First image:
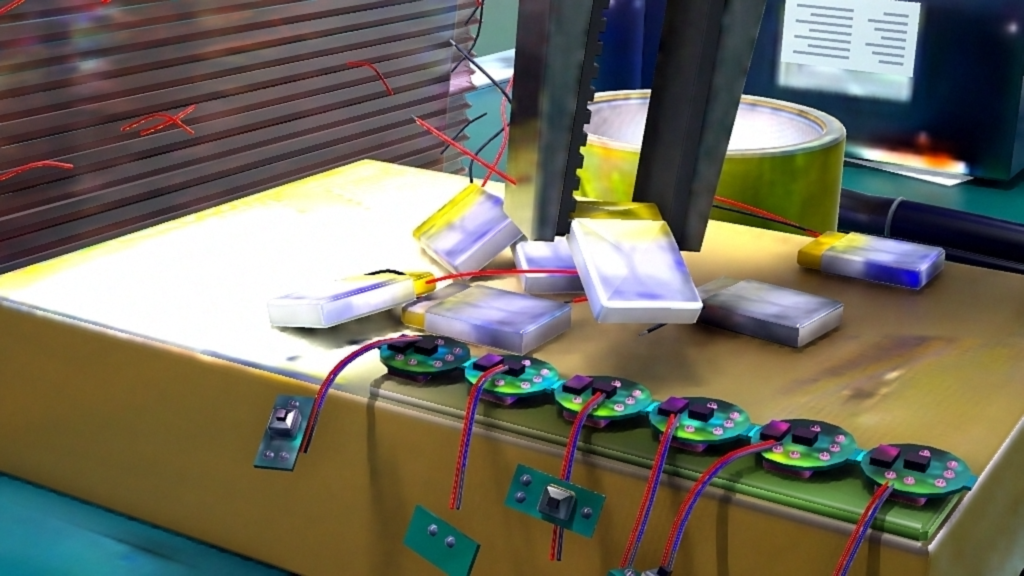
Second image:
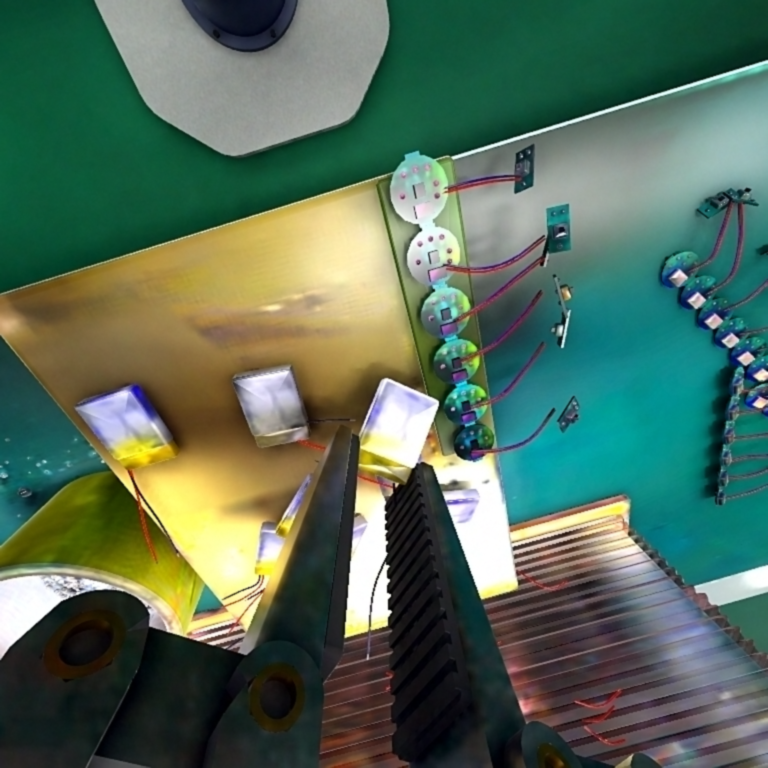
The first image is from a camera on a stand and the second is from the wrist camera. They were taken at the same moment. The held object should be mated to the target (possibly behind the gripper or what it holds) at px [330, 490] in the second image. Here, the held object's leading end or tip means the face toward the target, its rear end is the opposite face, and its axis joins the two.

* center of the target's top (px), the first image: (552, 288)
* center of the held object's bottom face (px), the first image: (537, 182)
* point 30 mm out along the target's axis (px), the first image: (557, 154)
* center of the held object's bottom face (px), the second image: (392, 514)
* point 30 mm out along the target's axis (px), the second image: (328, 553)
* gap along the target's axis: 31 mm
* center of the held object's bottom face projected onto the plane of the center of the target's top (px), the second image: (382, 456)
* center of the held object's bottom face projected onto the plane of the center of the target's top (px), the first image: (532, 329)
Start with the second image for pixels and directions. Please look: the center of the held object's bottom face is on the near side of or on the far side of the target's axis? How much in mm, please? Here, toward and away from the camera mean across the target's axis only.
near side, 16 mm
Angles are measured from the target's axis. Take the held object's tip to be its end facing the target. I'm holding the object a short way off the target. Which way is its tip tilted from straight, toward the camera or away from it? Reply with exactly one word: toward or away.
away
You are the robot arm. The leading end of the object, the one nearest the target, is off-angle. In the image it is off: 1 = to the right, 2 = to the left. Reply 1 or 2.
2
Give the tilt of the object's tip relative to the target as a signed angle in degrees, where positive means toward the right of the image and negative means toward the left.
-7°
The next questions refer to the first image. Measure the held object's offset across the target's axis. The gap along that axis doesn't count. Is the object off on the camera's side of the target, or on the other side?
the camera's side
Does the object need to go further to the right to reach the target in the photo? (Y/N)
Y
